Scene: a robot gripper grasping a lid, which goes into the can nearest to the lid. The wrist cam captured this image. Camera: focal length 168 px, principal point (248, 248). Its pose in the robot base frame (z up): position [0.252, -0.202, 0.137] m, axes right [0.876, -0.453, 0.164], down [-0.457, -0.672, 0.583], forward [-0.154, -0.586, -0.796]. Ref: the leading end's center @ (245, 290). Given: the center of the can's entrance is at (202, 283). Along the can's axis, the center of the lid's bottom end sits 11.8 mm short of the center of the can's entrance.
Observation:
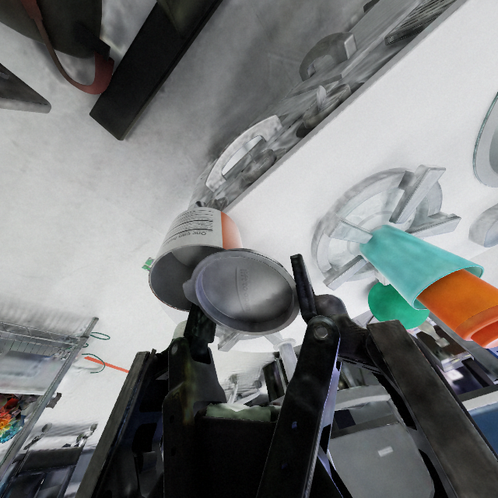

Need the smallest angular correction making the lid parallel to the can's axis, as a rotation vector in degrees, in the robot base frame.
[16, 15, 0]
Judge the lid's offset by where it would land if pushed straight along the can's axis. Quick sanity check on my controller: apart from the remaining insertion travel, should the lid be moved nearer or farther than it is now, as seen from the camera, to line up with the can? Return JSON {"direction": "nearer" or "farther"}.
{"direction": "farther"}
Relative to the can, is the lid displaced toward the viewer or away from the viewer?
Toward the viewer
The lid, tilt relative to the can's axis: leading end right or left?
Right
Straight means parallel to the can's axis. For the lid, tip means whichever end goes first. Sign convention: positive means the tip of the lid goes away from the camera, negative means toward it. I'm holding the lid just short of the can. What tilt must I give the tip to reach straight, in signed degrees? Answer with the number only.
-6
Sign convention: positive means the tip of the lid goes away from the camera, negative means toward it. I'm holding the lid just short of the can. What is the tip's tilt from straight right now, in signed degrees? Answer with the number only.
6
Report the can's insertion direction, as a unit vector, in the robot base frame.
[0.00, 0.00, -1.00]
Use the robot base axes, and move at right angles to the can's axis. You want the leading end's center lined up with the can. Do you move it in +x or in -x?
-x
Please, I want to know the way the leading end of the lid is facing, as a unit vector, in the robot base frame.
[0.26, -0.27, -0.93]
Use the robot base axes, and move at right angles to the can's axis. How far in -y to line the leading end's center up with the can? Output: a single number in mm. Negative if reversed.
-11.4
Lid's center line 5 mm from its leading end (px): (243, 295)
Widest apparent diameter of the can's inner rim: 96 px
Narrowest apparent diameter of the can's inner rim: 65 px
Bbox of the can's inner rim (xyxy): [150, 245, 247, 310]
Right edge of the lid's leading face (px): (294, 298)
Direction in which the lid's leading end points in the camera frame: [0.19, -0.48, 0.86]
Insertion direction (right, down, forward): [-0.16, -0.58, 0.80]
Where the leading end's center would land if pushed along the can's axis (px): (242, 276)
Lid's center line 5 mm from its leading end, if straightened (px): (246, 296)
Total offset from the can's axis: 27.7 mm
